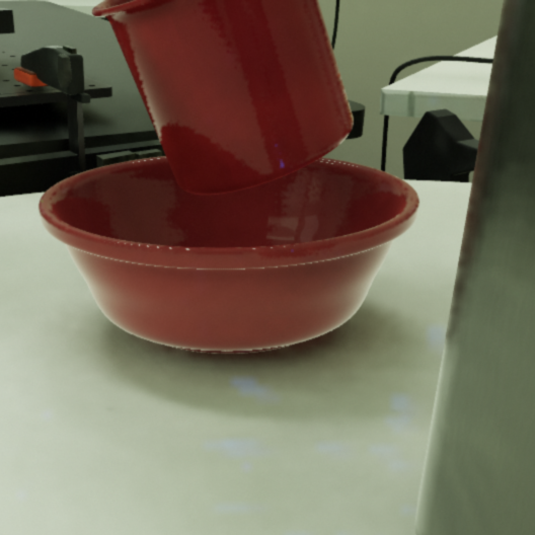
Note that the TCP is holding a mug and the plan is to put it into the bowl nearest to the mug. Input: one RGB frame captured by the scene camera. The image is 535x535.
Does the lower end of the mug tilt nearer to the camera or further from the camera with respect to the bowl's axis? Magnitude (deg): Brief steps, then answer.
If it were straight, the mug would be seen about 78° from end-on
It's seen about 74° from end-on
Its top leans 78 - 74 = 4° nearer to the camera, so its lower end points further from the camera
Answer: Further, 4°

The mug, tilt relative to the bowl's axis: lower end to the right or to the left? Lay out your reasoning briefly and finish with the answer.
Lower end at [266, 156]
50 mm back along its center line: [226, 44]
If it were straight, that would be at [266, 35]
The difference has a component of 40.2 px to the left
At about 2.43 px/mm, that's 40.2 / 2.43 = 16.5 mm
Its top leans asin(16.5 / 50) = 19° that way, so its lower end points to the right
Answer: Right

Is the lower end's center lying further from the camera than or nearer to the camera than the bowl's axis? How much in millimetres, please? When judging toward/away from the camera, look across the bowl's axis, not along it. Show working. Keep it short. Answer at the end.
Lower end at [266, 156], bowl at [228, 191]
Gap along the axis ≈ 15.4 mm
Pushed straight in, it lands at [266, 190]
Its miss has a component of 0.7 px further from the camera
Scale that way ≈ 0.58 px/mm
Offset = 0.7 / 0.58 = 1.2 mm
Answer: Further, 1.2 mm

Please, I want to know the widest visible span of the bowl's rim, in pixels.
359 px

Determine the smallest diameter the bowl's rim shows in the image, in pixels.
93 px

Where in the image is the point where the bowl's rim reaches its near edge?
[225, 246]

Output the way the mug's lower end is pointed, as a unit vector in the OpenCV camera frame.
[0.34, 0.84, 0.42]

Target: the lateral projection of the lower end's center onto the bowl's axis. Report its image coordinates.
[228, 157]

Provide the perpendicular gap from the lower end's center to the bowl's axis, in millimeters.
16.5 mm
